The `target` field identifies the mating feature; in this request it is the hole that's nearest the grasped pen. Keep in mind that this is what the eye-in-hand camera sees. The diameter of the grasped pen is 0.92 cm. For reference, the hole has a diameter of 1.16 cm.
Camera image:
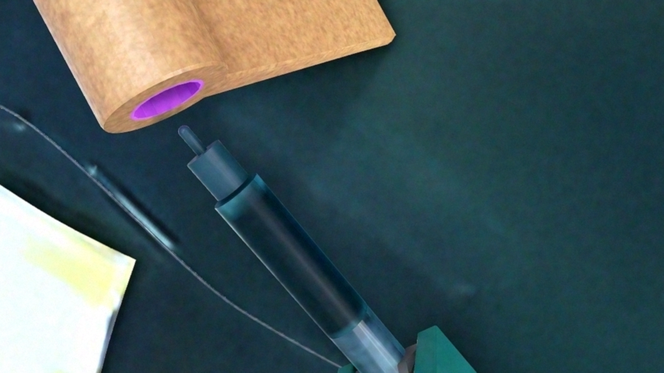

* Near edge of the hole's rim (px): (163, 91)
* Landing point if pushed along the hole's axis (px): (167, 103)
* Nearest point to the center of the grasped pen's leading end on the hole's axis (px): (180, 123)
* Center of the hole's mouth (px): (167, 100)
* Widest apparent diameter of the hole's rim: 74 px
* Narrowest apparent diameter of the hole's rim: 19 px
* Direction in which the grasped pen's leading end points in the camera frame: [-0.61, -0.75, -0.26]
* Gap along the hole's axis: 4 mm
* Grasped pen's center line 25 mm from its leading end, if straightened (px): (252, 260)
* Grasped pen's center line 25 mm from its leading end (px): (276, 238)
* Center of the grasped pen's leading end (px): (180, 126)
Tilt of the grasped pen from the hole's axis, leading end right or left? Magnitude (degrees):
12.6 degrees left
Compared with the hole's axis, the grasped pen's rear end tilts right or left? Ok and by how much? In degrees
12.6 degrees right
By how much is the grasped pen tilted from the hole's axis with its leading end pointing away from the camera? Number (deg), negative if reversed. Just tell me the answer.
-14.4
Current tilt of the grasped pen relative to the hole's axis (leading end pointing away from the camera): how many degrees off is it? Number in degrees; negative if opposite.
-14.4
